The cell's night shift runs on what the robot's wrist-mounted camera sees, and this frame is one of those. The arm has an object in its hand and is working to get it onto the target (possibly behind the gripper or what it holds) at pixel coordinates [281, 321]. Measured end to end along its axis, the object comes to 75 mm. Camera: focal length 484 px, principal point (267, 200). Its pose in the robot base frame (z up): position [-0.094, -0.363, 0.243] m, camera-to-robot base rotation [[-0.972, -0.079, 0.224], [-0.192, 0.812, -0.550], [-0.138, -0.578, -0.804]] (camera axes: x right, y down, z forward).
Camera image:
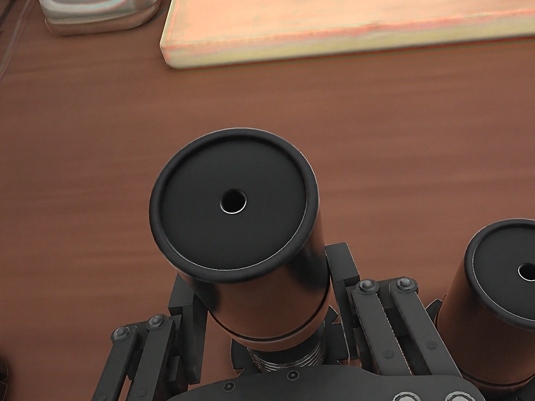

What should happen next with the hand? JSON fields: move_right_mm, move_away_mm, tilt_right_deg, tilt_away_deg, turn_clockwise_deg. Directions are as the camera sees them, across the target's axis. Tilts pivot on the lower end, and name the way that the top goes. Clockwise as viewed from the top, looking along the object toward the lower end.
{"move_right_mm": 0.4, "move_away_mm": 0.7, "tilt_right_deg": 2, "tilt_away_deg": 8, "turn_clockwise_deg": 0}

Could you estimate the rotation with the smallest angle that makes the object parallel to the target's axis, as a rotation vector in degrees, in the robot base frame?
[8, 2, 0]

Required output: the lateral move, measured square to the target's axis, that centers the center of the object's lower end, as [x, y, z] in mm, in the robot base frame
[-0.1, -0.8, 0.0]

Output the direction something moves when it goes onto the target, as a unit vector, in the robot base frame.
[0.00, 0.00, -1.00]
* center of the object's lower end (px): (271, 290)
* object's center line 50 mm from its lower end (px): (248, 238)
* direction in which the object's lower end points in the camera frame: [0.13, 0.45, 0.88]
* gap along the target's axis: 32 mm
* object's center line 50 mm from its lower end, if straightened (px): (247, 215)
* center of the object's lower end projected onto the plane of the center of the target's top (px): (281, 323)
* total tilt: 9°
